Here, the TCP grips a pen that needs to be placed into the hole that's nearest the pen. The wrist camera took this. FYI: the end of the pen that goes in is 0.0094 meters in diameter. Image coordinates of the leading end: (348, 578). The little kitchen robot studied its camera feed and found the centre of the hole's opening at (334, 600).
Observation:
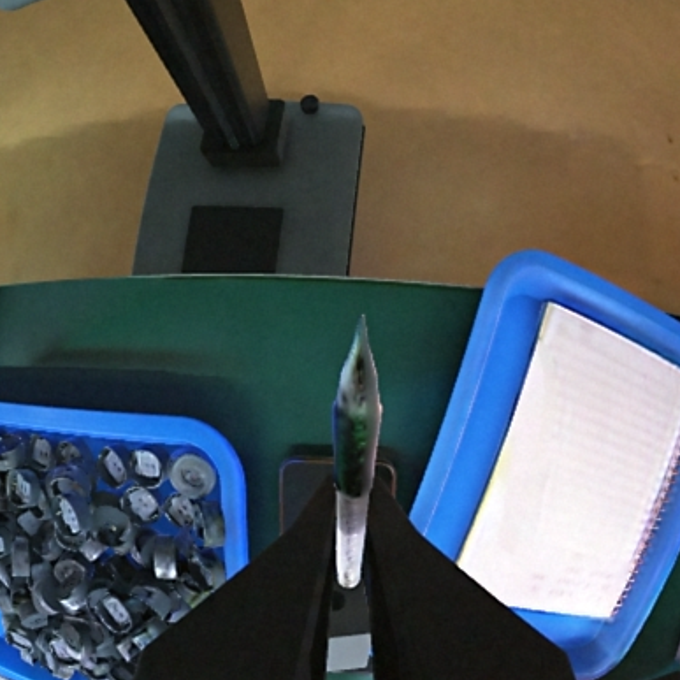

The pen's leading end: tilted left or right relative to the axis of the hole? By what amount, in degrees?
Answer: 0°
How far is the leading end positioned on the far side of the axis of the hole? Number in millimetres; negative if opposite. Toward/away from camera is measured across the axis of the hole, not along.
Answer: -3.9
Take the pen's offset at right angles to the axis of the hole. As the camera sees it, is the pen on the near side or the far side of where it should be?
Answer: the near side
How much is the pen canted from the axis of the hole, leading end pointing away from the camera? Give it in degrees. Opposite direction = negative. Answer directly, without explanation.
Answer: +11
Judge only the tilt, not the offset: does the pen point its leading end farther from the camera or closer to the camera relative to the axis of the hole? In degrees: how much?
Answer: Farther, 11°
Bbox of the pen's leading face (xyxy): [337, 568, 359, 588]
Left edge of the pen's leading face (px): (337, 578)
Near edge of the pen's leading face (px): (348, 588)
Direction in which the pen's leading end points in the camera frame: [-0.05, 0.69, 0.72]
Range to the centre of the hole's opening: 21.0 cm
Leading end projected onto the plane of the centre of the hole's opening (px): (346, 608)
